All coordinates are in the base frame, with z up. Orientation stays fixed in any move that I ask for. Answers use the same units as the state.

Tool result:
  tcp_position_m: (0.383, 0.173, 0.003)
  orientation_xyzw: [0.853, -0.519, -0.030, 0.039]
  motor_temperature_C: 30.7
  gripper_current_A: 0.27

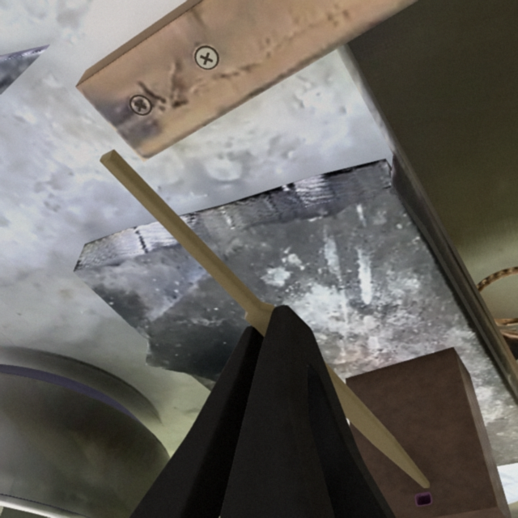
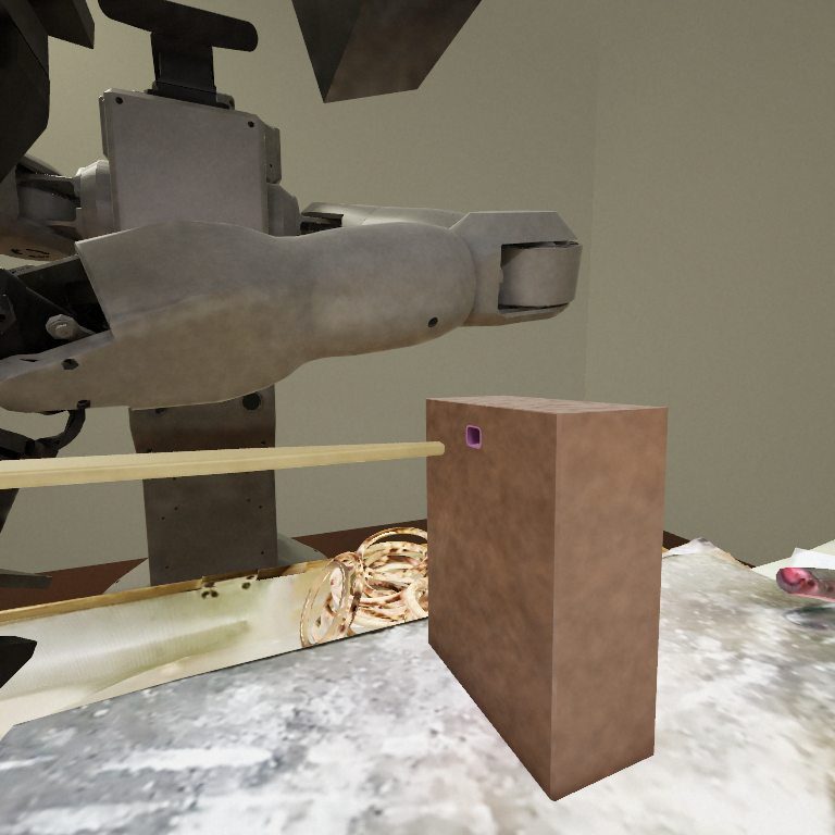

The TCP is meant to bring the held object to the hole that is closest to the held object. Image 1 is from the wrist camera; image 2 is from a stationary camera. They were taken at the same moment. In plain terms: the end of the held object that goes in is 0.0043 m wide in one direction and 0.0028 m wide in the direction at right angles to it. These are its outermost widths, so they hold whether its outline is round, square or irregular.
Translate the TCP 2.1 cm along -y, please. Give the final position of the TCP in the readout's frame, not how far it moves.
(0.383, 0.152, 0.003)

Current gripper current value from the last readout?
0.27 A
